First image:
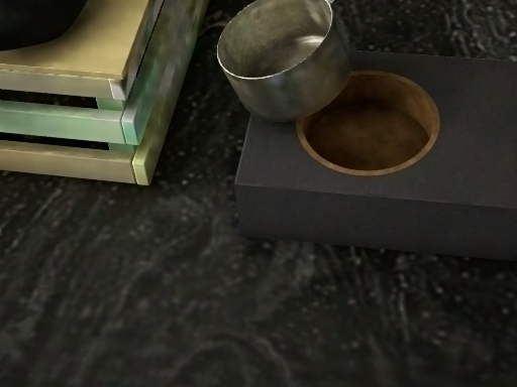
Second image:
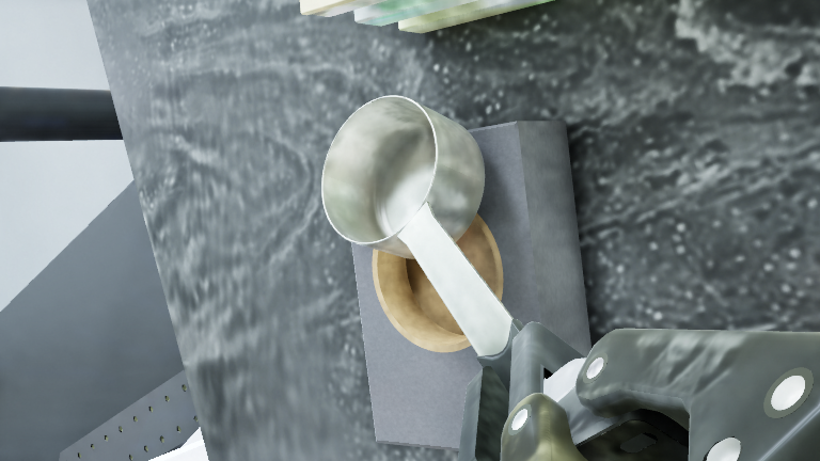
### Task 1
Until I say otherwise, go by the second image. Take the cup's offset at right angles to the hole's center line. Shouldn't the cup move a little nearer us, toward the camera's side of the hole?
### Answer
No
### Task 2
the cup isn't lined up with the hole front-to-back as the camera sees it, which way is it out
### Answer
forward, toward the camera
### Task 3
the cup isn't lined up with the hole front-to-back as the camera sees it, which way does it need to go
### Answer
back, away from the camera
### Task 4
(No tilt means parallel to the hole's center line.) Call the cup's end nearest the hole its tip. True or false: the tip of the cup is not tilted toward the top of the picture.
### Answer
True
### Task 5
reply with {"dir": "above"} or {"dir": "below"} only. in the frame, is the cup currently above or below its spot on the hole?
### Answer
{"dir": "above"}
